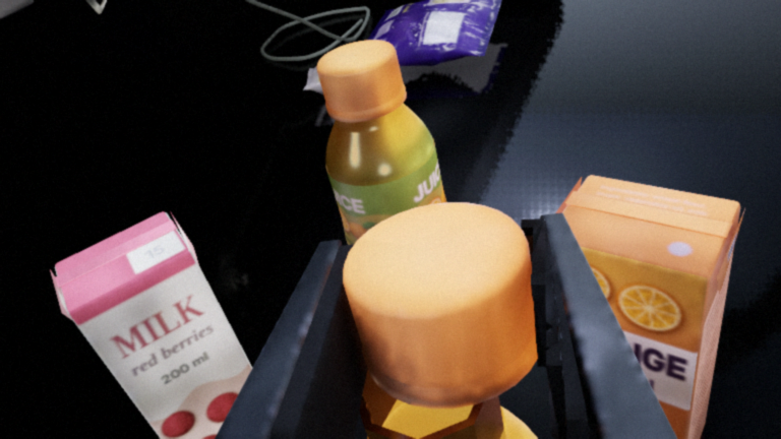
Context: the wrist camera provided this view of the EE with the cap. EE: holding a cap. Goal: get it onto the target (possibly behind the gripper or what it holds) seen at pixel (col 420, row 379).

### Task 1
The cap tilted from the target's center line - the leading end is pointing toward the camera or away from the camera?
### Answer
Toward

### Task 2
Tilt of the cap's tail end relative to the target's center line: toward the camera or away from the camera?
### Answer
Away

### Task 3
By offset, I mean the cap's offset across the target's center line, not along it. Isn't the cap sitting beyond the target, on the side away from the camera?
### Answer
Yes

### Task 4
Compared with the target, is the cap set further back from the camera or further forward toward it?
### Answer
Further back

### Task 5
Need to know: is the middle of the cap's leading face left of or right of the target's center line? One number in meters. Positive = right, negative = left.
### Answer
0.007

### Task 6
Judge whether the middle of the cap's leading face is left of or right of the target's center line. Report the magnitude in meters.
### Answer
Right, 0.007 m
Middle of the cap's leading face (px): (451, 337)
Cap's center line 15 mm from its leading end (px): (436, 269)
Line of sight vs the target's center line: 39.0°
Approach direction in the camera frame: [0.20, 0.78, 0.59]
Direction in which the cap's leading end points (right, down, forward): [0.22, 0.83, 0.52]
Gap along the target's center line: 0.006 m
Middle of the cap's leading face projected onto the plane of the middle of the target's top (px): (456, 359)
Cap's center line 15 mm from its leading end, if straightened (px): (438, 274)
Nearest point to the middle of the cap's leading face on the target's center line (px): (414, 358)
